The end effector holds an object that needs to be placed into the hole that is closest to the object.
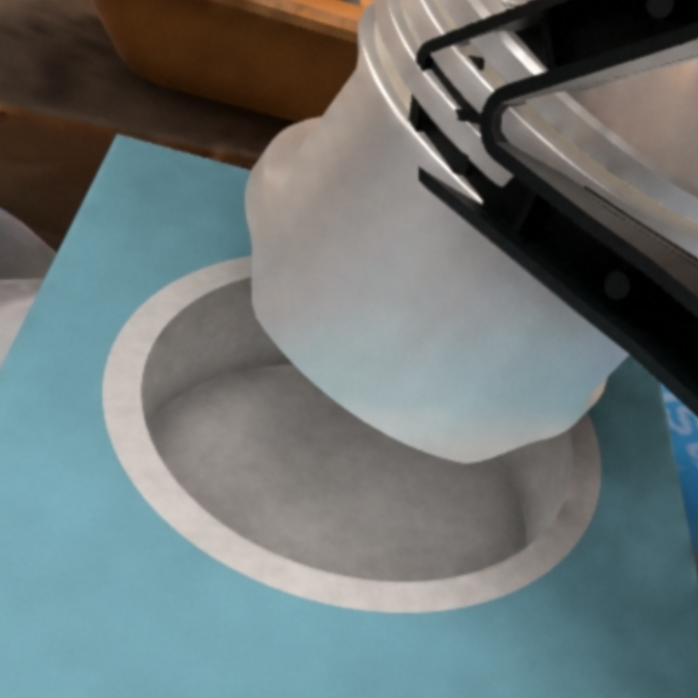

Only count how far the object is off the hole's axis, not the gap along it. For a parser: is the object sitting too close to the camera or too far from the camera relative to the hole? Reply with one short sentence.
It is too far from the camera.

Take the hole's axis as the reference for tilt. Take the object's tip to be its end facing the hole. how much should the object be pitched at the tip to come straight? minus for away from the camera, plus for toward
-4°

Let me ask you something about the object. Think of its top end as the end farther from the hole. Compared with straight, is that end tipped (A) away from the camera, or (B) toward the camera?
A

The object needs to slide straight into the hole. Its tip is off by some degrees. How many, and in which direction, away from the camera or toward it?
4 degrees, toward the camera.

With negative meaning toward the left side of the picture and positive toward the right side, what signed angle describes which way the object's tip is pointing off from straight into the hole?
-17°

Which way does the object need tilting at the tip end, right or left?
Right

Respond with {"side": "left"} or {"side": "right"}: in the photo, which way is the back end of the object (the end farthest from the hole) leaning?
{"side": "right"}
